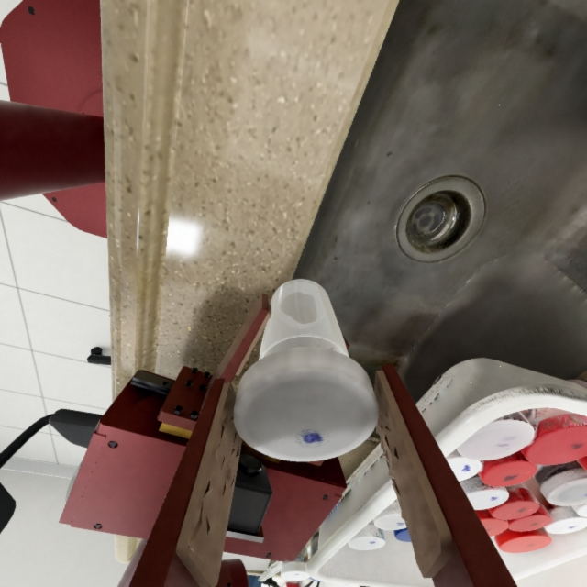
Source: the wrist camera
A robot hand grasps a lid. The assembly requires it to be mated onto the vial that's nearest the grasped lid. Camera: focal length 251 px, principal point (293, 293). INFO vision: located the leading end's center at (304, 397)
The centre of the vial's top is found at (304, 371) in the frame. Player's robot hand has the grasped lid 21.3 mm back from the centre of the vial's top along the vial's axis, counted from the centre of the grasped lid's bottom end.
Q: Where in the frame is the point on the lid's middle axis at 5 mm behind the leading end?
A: (305, 410)
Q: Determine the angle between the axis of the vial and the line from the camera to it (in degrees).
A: 47
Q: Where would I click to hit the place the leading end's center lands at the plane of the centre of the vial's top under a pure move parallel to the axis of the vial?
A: (302, 351)
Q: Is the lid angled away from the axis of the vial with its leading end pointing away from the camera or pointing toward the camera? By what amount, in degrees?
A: 1 deg away
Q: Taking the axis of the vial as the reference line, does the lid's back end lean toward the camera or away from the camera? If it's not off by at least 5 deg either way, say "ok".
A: ok
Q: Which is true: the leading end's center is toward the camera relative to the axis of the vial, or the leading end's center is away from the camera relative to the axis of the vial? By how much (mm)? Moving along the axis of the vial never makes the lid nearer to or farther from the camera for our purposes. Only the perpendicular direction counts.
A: 11.5 mm toward
